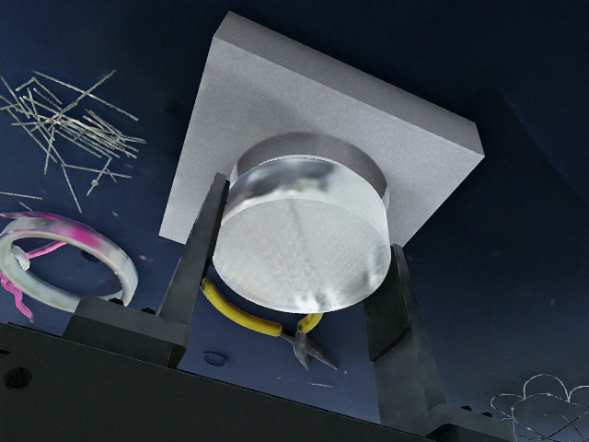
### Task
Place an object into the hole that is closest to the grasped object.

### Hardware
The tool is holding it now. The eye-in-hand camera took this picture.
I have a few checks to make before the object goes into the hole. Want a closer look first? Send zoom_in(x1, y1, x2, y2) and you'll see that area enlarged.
zoom_in(150, 10, 460, 320)
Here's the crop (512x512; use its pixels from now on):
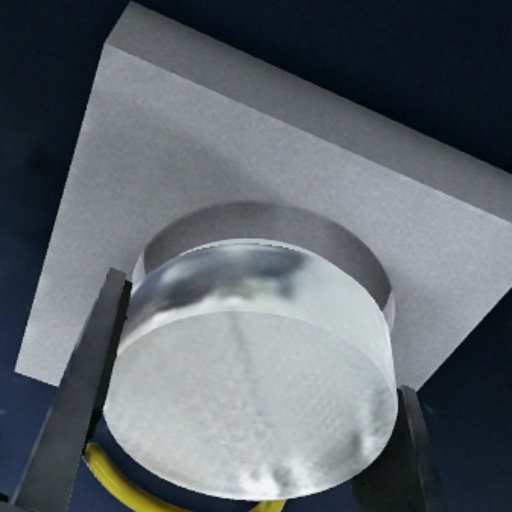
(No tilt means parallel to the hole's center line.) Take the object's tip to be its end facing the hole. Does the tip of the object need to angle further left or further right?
Further right
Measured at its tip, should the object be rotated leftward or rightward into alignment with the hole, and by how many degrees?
Rightward, 3°
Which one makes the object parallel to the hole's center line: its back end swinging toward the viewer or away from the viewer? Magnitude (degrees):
0°
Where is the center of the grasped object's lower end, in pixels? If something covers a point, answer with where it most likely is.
[252, 332]
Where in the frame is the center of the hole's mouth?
[260, 312]
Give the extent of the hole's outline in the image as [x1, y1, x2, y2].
[130, 201, 394, 400]
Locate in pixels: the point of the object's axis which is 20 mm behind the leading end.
[248, 388]
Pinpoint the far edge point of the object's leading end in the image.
[240, 406]
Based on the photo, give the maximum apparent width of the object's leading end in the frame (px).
234
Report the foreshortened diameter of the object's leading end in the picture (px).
167
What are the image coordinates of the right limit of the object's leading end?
[367, 345]
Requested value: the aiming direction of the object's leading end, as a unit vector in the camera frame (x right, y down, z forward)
[0.07, -0.71, 0.70]
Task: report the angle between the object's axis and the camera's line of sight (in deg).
44
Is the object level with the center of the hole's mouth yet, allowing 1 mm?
no
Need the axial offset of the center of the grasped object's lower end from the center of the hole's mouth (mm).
8.1
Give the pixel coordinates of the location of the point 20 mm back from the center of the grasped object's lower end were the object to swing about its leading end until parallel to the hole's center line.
[243, 387]
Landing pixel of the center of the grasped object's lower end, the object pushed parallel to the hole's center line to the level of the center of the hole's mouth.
[255, 311]
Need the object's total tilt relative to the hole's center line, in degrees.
3
